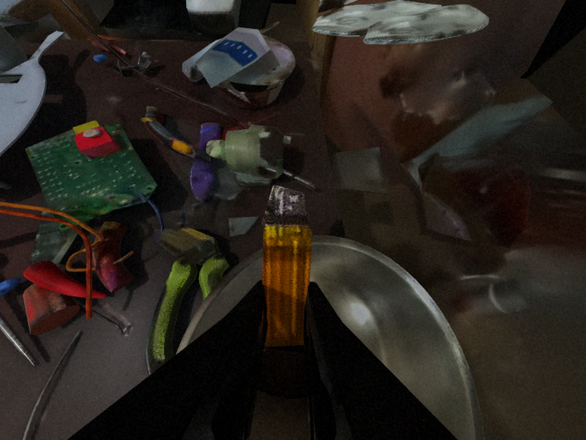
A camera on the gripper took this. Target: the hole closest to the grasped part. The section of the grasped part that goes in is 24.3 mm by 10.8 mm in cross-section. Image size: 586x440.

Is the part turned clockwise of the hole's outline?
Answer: No.
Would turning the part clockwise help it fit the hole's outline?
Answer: Yes.
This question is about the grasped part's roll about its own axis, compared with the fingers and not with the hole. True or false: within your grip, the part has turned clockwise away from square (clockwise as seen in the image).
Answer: False
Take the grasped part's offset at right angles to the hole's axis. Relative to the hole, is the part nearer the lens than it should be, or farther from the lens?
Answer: Nearer
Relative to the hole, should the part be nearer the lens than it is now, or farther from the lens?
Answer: Farther
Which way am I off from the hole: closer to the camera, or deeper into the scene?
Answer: Closer to the camera.
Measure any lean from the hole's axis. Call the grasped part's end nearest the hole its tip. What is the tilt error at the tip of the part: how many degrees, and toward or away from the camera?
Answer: 2.7° away from the camera
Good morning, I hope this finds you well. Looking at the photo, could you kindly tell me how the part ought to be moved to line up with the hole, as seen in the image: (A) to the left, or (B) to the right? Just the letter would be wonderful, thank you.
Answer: B
